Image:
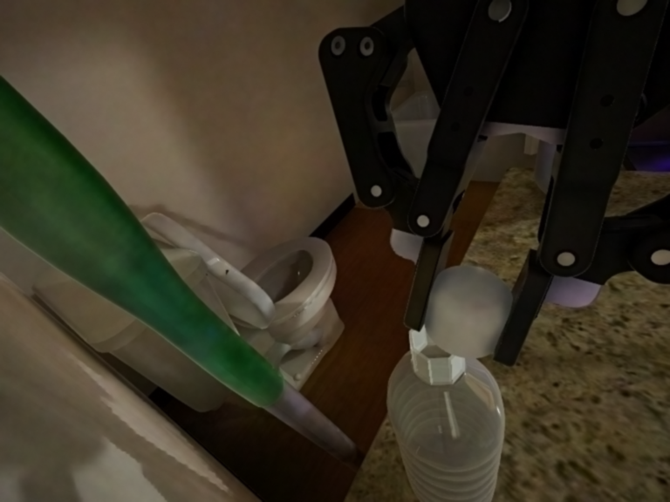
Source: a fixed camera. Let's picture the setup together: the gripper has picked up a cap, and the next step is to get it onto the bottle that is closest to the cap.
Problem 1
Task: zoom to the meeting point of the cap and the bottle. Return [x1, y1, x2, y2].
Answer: [360, 230, 580, 450]
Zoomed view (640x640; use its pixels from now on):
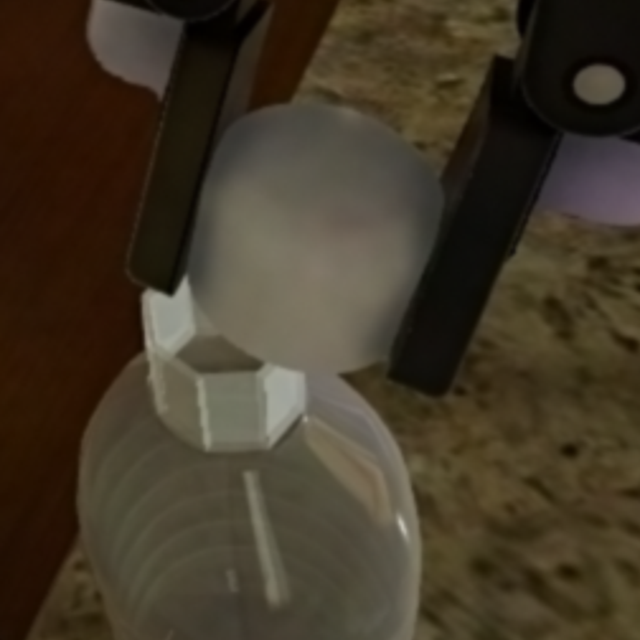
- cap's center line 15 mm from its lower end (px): (316, 207)
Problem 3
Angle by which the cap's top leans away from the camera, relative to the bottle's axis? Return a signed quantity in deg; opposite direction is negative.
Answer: -1
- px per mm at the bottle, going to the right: 7.2
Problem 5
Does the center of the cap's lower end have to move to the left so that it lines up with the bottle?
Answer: yes
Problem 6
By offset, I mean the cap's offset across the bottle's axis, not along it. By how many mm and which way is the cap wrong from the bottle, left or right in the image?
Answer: 10.3 mm right
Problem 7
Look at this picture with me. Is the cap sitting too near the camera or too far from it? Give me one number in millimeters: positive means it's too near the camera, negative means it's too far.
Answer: +0.9 mm
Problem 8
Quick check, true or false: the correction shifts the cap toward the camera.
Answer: False
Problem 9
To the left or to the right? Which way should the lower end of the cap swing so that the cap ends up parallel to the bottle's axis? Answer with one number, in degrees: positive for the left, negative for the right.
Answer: -11
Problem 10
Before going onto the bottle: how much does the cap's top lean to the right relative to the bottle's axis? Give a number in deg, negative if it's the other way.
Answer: 11
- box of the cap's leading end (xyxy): [185, 199, 409, 375]
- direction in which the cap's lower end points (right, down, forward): [0.07, 0.75, 0.65]
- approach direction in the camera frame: [0.25, 0.77, 0.59]
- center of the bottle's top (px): (218, 315)
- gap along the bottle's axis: 9.5 mm
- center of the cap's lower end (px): (294, 279)
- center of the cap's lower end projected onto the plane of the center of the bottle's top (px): (295, 322)
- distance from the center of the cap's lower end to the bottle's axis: 10.3 mm
